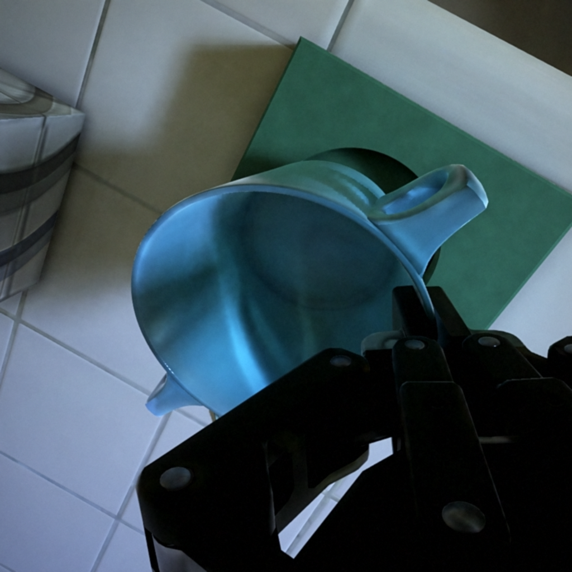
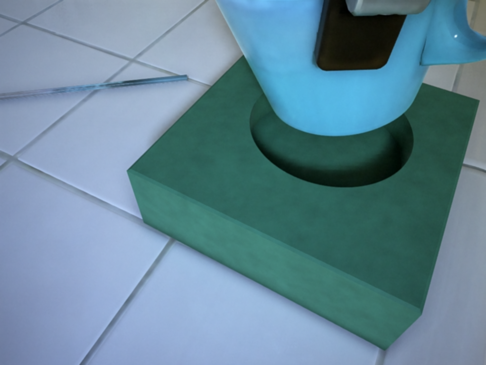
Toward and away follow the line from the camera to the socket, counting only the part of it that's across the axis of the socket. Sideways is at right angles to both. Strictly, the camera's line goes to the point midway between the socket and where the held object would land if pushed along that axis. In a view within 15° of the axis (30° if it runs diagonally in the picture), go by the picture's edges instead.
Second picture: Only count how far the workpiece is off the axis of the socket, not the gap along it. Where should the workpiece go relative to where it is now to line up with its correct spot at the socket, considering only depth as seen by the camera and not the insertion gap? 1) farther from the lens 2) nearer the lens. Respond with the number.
2
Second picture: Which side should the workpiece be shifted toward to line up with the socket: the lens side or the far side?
the lens side
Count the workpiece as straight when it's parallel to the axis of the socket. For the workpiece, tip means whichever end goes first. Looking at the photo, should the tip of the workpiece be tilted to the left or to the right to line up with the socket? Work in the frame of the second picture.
To the left.
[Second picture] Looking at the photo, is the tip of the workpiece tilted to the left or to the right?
To the right.
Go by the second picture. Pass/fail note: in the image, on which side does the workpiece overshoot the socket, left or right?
Right
